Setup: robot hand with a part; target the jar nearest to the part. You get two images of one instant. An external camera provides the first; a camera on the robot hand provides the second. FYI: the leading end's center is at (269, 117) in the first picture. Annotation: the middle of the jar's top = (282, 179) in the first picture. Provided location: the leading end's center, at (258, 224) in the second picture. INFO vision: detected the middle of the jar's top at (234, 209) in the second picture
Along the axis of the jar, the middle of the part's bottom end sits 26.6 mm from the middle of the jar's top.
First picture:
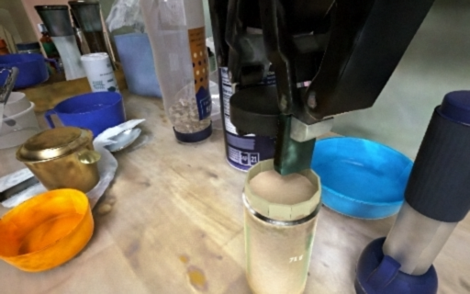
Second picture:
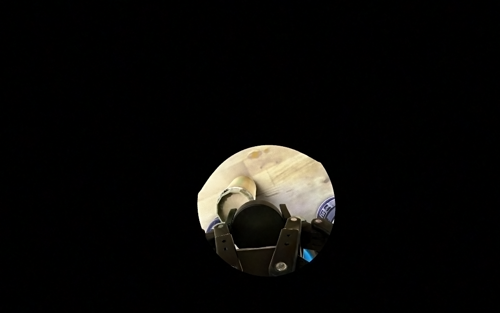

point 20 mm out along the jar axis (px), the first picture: (284, 150)
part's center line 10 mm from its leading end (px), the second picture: (258, 229)
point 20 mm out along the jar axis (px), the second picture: (231, 216)
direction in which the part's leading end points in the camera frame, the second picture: [0.07, -0.06, 1.00]
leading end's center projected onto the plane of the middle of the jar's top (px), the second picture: (258, 213)
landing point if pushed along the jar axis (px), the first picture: (267, 153)
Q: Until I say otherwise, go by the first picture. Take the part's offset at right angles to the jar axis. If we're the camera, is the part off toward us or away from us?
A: away from us
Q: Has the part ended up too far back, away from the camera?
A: Yes
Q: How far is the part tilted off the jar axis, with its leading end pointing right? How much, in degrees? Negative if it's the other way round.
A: 0
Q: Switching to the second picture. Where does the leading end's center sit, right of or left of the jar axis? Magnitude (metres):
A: right, 0.0285 m
